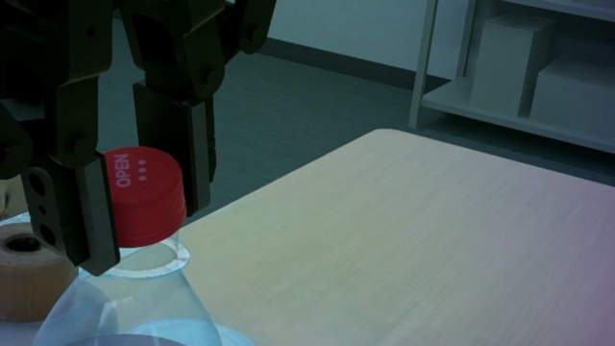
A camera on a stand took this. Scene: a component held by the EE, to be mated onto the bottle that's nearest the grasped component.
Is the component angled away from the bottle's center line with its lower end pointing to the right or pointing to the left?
right
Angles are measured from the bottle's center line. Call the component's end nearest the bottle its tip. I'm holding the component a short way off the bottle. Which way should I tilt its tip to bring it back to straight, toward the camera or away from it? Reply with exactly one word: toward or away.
toward
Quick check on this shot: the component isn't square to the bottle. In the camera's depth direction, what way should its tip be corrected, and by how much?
Toward the camera, 13°
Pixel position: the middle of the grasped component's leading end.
(134, 215)
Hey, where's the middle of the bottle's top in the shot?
(133, 250)
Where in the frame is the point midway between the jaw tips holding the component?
(131, 209)
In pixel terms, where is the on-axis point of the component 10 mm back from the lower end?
(131, 187)
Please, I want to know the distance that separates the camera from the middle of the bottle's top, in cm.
27.5 cm
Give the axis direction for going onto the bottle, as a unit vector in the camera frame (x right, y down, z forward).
[-0.11, 0.93, 0.35]
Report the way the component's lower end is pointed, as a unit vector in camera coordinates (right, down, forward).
[-0.01, 0.82, 0.57]
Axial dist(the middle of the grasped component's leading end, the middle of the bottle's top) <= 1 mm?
no
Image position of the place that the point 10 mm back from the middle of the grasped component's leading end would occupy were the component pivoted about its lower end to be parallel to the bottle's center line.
(136, 183)
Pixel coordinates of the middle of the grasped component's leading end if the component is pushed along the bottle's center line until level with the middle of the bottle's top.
(133, 248)
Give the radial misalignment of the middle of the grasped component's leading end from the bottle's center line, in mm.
1.6
